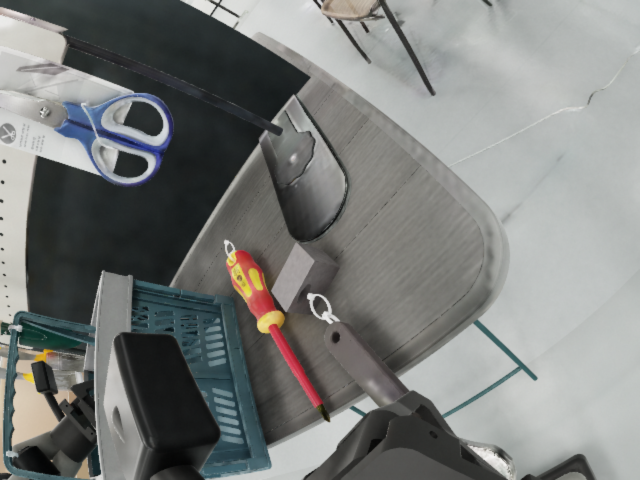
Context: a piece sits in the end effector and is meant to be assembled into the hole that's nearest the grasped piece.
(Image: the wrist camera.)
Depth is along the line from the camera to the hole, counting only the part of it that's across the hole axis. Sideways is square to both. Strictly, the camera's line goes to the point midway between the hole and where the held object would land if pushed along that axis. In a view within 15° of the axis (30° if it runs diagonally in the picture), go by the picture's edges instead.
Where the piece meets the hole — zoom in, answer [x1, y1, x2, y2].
[260, 260, 360, 360]
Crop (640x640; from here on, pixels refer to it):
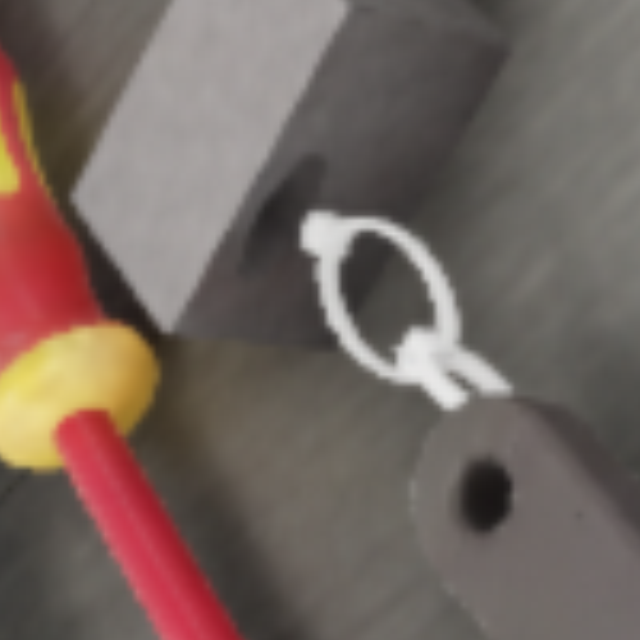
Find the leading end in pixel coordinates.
(313, 217)
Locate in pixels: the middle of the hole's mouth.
(282, 218)
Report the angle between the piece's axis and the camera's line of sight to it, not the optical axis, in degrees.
48°
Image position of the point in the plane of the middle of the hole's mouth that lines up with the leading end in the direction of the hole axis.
(307, 211)
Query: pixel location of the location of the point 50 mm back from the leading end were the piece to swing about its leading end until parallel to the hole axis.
(551, 495)
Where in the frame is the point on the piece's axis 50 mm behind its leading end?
(554, 488)
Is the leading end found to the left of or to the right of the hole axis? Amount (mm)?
Right, 2.8 mm
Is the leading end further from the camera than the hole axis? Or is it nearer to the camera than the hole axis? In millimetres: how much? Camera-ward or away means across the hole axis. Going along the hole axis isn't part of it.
Further, 1.8 mm
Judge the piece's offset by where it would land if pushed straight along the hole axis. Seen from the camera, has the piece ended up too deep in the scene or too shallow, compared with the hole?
Too deep
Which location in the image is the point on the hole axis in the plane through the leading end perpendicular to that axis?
(288, 224)
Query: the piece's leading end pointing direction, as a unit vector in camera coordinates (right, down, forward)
[-0.51, -0.44, 0.74]
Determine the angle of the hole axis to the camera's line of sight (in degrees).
48°
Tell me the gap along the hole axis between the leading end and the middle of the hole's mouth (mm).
1.3 mm
